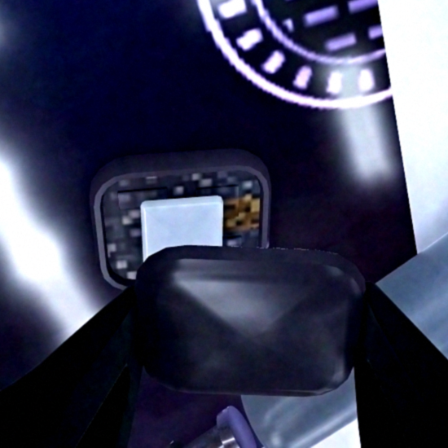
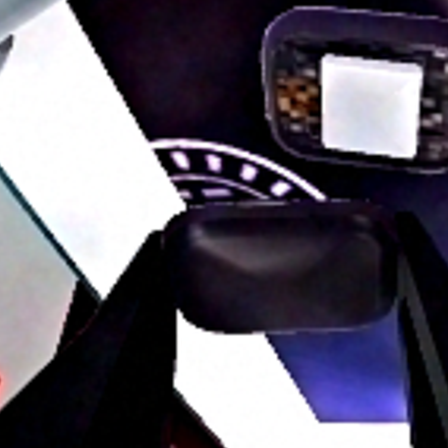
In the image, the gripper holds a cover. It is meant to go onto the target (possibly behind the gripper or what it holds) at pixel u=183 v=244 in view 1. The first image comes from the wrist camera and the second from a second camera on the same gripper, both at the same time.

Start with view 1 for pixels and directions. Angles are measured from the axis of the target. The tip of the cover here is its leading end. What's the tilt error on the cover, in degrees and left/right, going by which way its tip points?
13° right
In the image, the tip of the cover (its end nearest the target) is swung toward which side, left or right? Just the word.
right
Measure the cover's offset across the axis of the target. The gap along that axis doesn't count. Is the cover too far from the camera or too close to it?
Too close to the camera, by 5.8 mm.
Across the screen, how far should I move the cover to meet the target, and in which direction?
11.0 mm to the left
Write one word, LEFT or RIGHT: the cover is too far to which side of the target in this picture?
RIGHT
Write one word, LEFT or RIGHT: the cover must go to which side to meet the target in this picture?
LEFT
